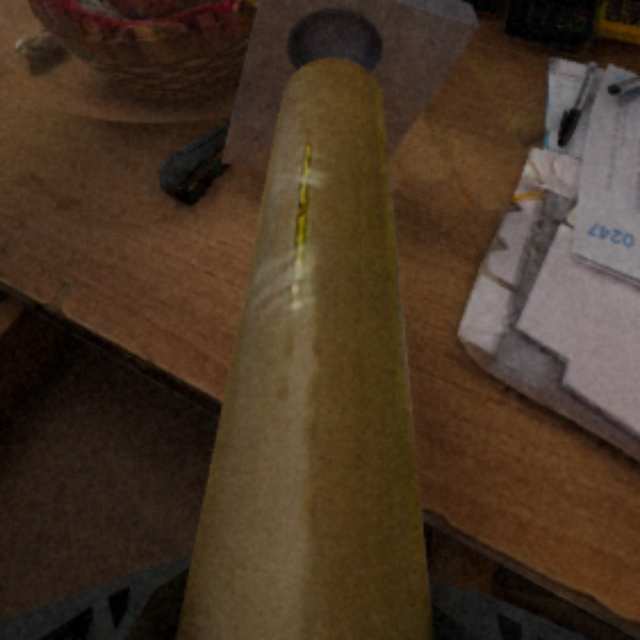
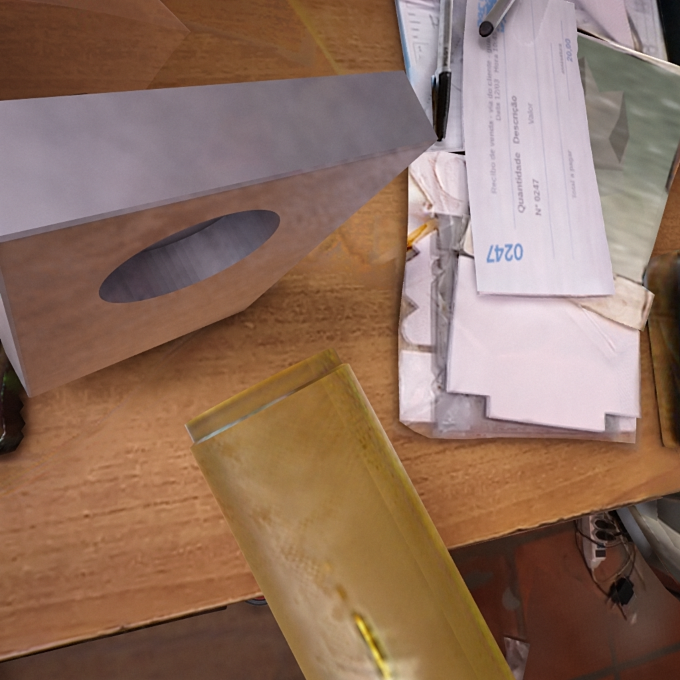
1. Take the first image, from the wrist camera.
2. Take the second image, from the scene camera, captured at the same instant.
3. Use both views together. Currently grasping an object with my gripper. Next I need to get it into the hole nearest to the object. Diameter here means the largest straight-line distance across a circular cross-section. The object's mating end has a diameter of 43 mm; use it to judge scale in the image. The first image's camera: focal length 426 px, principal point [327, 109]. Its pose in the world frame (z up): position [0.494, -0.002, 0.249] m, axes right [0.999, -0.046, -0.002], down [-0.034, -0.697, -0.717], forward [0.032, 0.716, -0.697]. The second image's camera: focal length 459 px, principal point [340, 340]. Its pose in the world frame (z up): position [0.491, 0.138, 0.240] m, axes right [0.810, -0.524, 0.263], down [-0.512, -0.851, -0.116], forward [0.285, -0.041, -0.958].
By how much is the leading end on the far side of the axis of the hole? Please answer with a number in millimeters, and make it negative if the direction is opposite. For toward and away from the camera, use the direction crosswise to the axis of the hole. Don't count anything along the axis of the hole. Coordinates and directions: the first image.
-0.8
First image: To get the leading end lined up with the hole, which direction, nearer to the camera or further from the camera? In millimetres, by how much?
further, 0.8 mm
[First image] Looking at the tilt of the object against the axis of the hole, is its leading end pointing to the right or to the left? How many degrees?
right, 1°
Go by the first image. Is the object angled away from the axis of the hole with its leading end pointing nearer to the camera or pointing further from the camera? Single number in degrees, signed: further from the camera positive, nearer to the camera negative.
4
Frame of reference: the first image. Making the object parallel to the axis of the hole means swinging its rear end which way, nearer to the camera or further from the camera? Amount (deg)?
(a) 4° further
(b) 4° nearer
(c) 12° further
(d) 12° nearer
a
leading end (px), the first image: [333, 97]
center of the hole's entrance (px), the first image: [334, 50]
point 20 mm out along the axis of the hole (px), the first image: [333, 75]
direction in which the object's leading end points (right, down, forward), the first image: [0.04, -0.65, 0.76]
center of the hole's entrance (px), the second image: [195, 259]
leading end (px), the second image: [262, 385]
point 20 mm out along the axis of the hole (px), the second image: [232, 331]
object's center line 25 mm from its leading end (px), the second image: [308, 475]
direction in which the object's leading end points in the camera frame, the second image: [-0.47, -0.88, 0.05]
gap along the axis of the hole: 35.2 mm
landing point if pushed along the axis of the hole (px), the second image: [196, 258]
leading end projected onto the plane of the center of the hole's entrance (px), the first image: [334, 48]
